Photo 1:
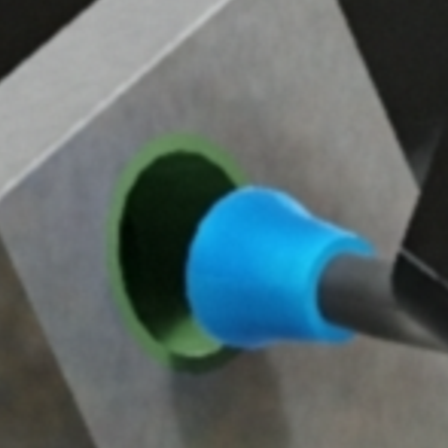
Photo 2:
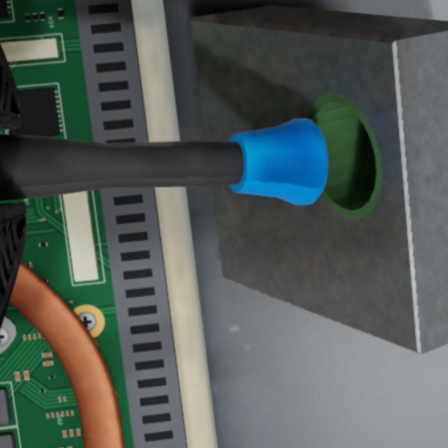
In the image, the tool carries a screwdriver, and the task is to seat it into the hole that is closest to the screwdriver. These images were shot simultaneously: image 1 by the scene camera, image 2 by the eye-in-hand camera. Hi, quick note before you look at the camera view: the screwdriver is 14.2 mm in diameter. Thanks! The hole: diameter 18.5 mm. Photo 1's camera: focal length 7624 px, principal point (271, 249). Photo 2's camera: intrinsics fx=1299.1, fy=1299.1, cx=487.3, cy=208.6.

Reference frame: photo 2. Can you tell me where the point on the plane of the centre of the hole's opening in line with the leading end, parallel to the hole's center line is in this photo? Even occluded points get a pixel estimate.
(336, 155)
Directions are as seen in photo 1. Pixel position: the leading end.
(236, 264)
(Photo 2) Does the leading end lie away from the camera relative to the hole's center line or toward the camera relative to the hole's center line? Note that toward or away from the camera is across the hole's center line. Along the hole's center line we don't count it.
Away
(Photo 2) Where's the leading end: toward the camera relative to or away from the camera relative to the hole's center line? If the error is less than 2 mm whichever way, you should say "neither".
neither
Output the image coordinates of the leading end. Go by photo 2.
(312, 161)
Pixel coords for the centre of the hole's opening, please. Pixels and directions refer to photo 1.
(188, 253)
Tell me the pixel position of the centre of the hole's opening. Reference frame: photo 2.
(342, 156)
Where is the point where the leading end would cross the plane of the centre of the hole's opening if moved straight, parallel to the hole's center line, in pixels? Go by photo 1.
(195, 268)
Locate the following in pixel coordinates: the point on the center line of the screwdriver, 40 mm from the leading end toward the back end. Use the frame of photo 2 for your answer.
(69, 166)
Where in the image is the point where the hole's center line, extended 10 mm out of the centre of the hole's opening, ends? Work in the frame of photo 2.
(292, 169)
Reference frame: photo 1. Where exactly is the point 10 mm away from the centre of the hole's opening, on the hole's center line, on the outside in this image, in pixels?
(271, 244)
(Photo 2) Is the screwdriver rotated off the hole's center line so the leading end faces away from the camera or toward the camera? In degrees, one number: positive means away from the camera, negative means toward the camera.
-8
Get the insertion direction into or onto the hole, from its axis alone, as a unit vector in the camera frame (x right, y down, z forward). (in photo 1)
[-0.75, 0.08, 0.66]
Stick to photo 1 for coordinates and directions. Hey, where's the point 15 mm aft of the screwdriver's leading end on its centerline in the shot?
(355, 292)
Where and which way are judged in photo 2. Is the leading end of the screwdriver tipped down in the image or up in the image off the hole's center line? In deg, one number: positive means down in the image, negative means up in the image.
12
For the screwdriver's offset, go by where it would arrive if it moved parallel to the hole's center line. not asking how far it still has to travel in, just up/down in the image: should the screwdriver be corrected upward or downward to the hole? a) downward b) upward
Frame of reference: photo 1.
b
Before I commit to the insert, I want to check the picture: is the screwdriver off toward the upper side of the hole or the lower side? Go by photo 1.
It's off toward the lower side in the picture.
